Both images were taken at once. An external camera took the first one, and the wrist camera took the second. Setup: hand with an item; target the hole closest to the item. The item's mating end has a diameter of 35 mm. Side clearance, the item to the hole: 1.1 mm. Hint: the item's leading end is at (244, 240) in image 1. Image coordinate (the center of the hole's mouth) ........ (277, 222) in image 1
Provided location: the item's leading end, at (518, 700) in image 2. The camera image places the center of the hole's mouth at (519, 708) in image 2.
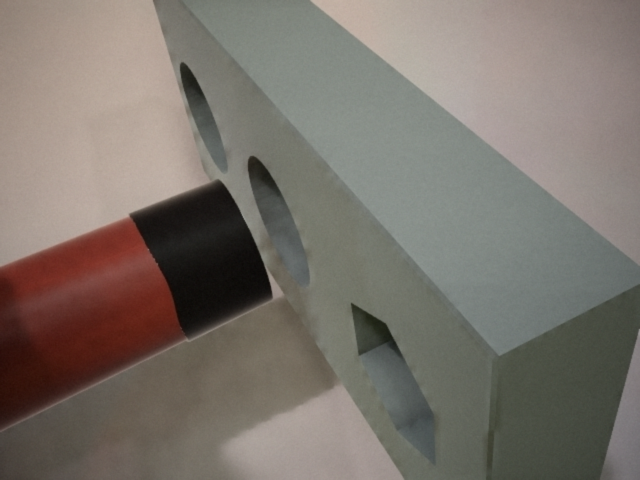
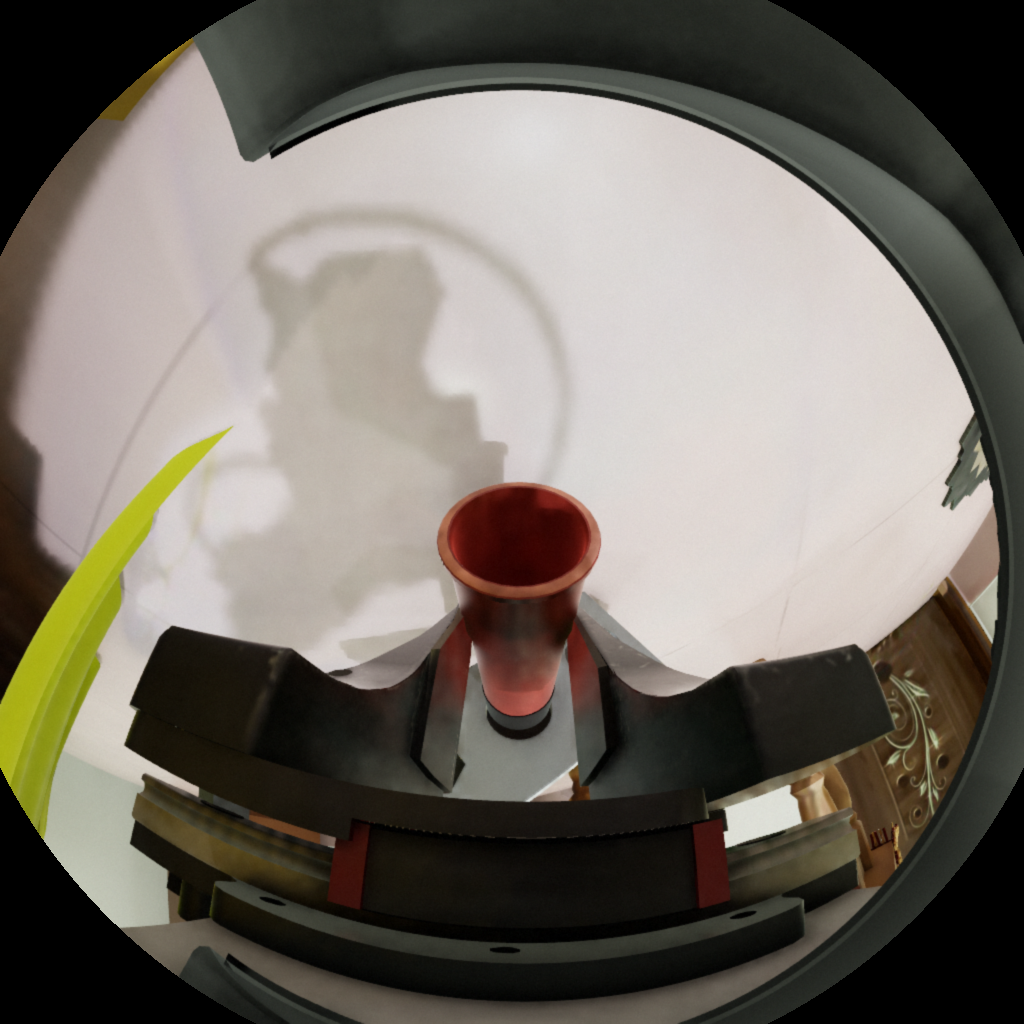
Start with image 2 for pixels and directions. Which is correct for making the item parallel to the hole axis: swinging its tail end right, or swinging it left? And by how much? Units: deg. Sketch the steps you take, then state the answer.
Leading end at (518, 700)
50 mm back along its center line: (518, 659)
If it were straight, that would be at (520, 661)
The difference has a component of 1.3 px left
At about 2.31 px/mm, that's 1.3 / 2.31 = 0.6 mm
Its tail end leans asin(0.6 / 50) = 1° that way, so its leading end points right
Final answer: right, 1°
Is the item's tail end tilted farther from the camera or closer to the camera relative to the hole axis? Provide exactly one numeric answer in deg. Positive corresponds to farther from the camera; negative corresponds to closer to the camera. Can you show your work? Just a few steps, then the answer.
If it were straight, the item would be seen about 20° from end-on
It's seen about 21° from end-on
Its tail end leans 21 - 20 = 1° farther from the camera, so its leading end points closer to the camera
Final answer: 1
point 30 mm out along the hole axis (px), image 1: (170, 268)
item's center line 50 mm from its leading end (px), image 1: (58, 322)
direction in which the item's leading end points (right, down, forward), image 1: [0.89, -0.40, 0.23]
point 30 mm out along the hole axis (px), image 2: (520, 689)
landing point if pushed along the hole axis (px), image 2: (518, 705)
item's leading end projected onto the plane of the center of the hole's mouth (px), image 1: (277, 226)
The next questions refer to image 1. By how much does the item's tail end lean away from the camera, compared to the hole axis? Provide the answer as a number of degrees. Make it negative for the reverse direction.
1
